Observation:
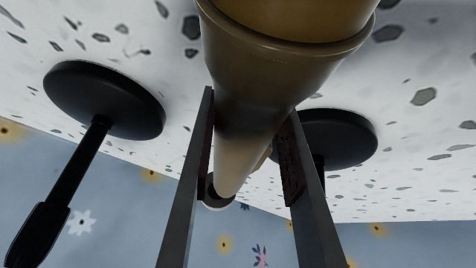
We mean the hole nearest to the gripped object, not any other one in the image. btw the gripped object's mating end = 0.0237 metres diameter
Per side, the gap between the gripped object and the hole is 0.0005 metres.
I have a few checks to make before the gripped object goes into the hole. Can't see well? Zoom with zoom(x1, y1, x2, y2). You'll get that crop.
zoom(170, 120, 270, 220)
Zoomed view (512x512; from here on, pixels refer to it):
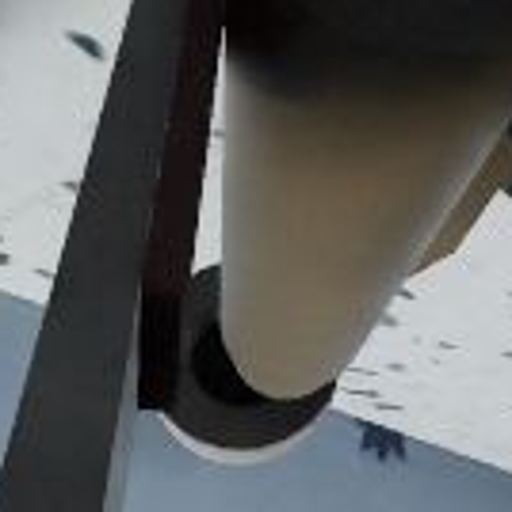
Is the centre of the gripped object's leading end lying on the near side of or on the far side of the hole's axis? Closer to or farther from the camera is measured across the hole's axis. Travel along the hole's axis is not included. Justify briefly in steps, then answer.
Leading end at (284, 347), hole at (243, 350)
Gap along the axis ≈ 11.6 mm
Pushed straight in, it lands at (283, 362)
Its miss has a component of 11.7 px to the near side
Scale that way ≈ 4.39 px/mm
Offset = 11.7 / 4.39 = 2.7 mm
Final answer: near side
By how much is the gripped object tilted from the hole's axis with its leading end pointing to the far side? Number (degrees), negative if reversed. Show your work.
If it were straight, the gripped object would be seen about 16° from end-on
It's seen about 16° from end-on
Its rear end leans 16 - 16 = 0°
Final answer: 0
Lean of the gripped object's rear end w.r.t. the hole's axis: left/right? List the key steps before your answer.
Leading end at (284, 347)
50 mm back along its center line: (308, 270)
If it were straight, that would be at (290, 265)
The difference has a component of 17.6 px right
At about 5.69 px/mm, that's 17.6 / 5.69 = 3.1 mm
Its rear end leans asin(3.1 / 50) = 4° that way, so its leading end points left
Final answer: right
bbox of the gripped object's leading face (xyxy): [231, 296, 336, 400]
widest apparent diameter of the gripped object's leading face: 106 px
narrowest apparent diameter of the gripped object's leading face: 104 px
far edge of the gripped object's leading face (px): (285, 296)
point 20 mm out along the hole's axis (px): (243, 323)
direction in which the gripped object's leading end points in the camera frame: [-0.14, 0.49, 0.86]
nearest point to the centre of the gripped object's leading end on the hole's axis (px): (243, 335)
